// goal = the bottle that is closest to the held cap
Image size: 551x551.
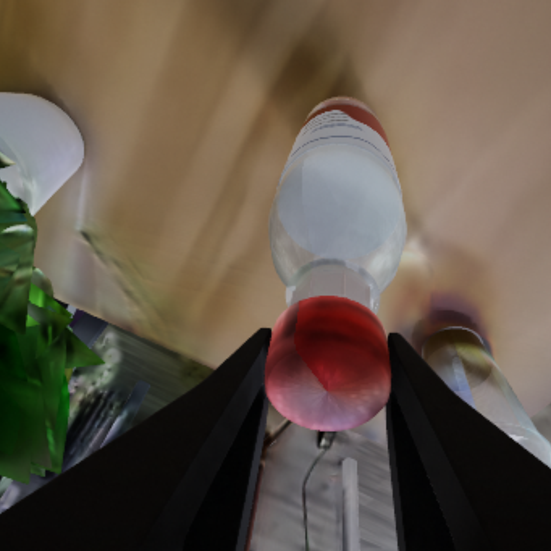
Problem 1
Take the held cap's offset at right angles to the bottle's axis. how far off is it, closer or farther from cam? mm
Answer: closer, 4.7 mm

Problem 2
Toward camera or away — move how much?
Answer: 4.7 mm away from the camera.

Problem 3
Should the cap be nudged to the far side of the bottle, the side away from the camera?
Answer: Yes
